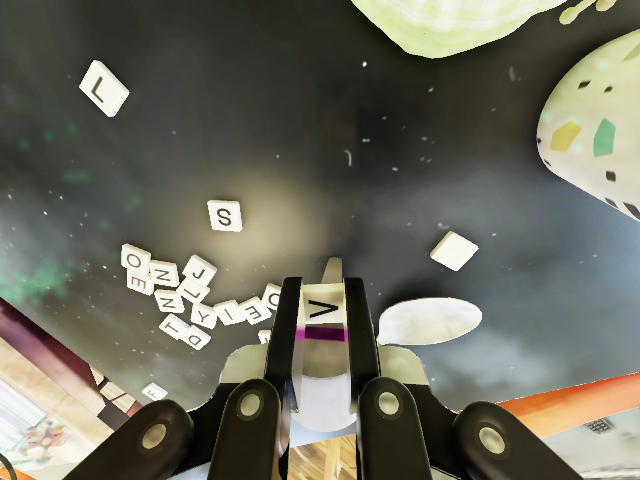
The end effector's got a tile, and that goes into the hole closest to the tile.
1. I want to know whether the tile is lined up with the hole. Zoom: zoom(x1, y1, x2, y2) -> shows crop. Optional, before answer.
zoom(270, 250, 380, 360)
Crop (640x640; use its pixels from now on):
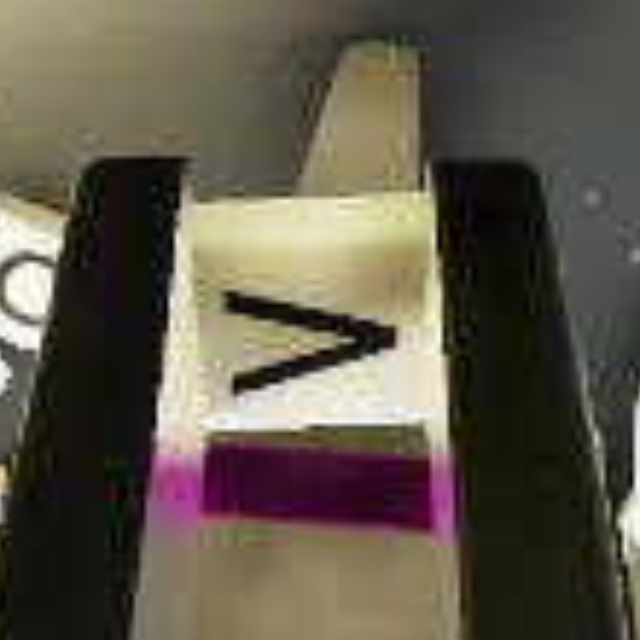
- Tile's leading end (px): (313, 406)
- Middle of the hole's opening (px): (308, 485)
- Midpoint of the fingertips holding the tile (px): (308, 260)
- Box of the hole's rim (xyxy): [158, 443, 455, 531]
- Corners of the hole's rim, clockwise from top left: (176, 443), (455, 463), (451, 531), (158, 507)
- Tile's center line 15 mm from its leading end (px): (307, 256)
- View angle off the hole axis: 44 degrees
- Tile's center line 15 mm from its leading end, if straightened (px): (306, 233)
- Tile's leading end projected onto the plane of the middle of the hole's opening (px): (316, 480)
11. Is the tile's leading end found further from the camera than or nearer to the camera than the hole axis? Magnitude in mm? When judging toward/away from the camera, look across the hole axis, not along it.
Further, 0.4 mm
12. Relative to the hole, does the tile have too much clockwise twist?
No.
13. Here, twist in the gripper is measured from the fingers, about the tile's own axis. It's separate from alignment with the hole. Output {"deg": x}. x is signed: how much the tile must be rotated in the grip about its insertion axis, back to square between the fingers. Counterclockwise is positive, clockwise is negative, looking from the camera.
{"deg": -3}
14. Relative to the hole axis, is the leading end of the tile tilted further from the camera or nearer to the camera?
Further
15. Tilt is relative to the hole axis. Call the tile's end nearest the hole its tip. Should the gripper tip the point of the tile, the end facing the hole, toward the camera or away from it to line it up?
Toward the camera
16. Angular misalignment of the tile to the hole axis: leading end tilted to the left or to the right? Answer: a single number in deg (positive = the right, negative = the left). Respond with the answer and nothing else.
0
